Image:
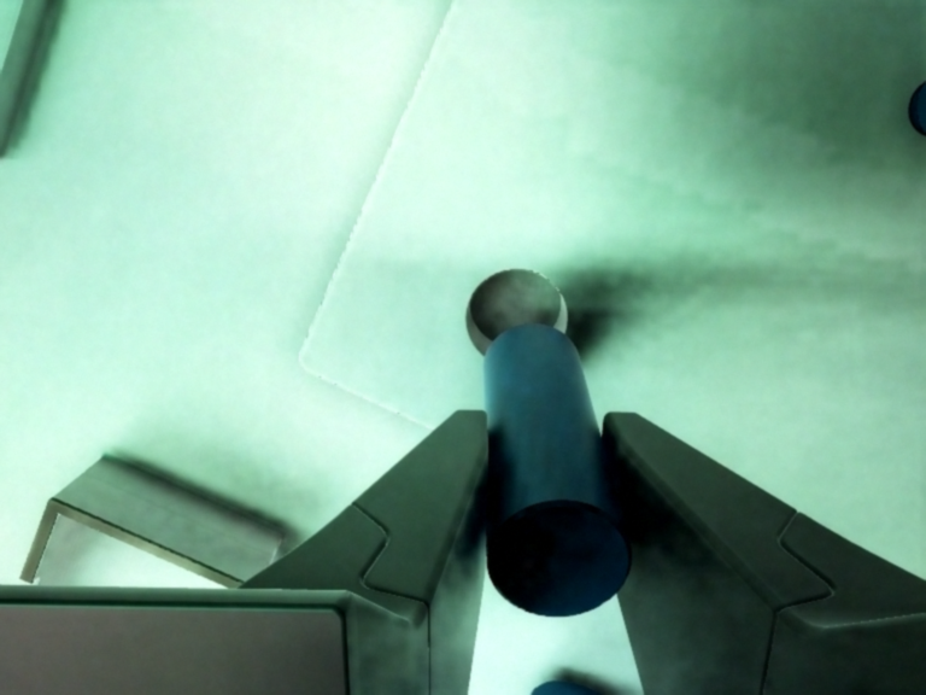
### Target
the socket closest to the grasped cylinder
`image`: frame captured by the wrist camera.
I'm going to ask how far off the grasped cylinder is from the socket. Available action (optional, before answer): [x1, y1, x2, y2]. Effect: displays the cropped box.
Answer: [300, 170, 770, 640]
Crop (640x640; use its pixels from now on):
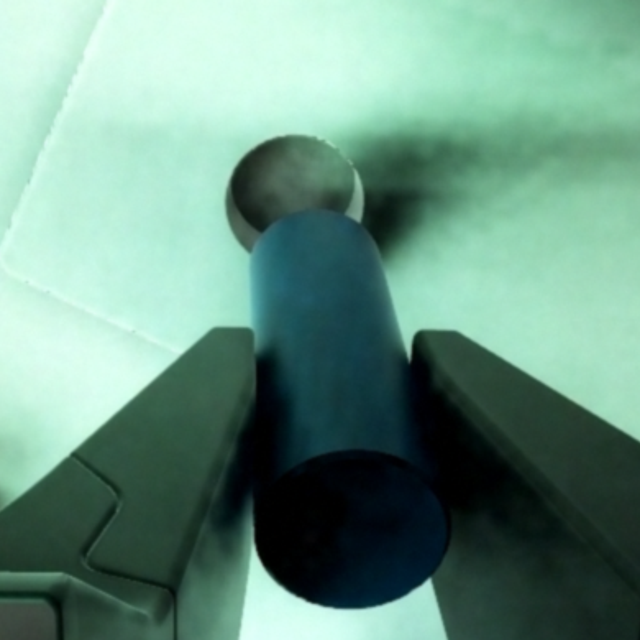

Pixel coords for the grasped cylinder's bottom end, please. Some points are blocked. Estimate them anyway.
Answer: x=314, y=268

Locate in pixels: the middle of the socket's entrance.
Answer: x=294, y=202

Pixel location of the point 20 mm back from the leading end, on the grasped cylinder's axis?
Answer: x=326, y=353

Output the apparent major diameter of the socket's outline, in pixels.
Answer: 137

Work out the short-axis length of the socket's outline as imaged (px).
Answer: 132

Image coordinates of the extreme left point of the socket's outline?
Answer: x=225, y=202

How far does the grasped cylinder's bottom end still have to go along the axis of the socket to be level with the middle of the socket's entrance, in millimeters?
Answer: Can't tell exactly when looking along the axis: probably 2 to 18 mm. A side view would help.

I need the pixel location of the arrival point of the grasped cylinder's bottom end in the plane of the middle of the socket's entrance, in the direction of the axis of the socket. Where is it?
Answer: x=312, y=253

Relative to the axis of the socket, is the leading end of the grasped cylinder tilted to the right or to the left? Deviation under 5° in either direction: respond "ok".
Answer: ok

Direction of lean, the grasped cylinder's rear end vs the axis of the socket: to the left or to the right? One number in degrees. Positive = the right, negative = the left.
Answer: 2

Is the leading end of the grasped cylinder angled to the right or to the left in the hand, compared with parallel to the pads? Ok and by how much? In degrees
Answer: 0°

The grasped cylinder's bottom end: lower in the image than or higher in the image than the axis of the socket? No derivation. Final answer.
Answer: Lower

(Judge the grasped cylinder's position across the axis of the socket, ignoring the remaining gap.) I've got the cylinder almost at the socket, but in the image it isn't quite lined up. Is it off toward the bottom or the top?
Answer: bottom

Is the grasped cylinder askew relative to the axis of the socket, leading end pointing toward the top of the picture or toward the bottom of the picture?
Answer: Up

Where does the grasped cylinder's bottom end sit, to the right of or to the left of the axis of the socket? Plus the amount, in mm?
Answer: 2 mm right

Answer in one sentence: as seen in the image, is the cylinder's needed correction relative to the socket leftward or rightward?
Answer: Its needed correction is leftward.
